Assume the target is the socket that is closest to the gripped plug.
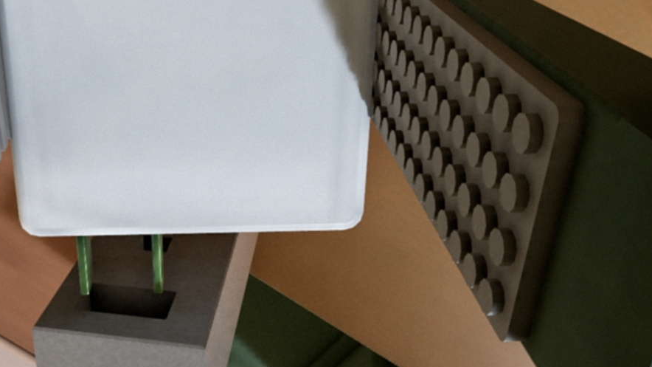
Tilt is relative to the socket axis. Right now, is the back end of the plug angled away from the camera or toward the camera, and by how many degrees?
Away from the camera, 5.3 degrees
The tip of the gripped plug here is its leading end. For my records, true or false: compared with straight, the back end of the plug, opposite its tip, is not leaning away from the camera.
False
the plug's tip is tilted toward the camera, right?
yes
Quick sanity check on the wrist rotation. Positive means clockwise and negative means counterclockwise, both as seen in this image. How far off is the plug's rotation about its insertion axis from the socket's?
-11.5°
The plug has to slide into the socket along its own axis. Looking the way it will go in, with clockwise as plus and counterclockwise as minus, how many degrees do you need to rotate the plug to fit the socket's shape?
+11.5°
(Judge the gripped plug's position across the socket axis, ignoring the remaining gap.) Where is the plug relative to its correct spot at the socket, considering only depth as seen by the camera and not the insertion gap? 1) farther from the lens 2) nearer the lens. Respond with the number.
2
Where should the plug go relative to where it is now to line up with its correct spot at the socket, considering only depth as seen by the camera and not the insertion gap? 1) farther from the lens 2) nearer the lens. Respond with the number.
1
